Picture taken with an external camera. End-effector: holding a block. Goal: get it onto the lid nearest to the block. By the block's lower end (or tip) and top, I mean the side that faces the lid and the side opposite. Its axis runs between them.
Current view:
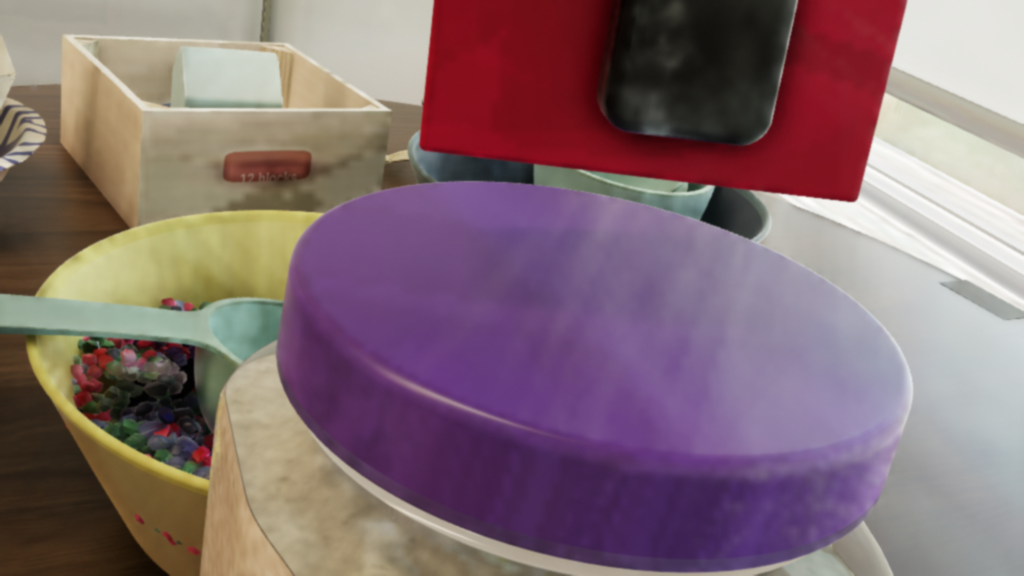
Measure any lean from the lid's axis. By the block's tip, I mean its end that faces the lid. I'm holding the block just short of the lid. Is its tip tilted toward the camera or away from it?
Toward the camera.
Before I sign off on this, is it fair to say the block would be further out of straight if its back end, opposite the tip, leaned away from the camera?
Yes
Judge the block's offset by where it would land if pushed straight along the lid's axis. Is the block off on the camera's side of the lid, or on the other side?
the camera's side
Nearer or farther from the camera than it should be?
nearer
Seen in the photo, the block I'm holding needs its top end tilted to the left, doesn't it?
No
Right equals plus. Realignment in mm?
1.5 mm
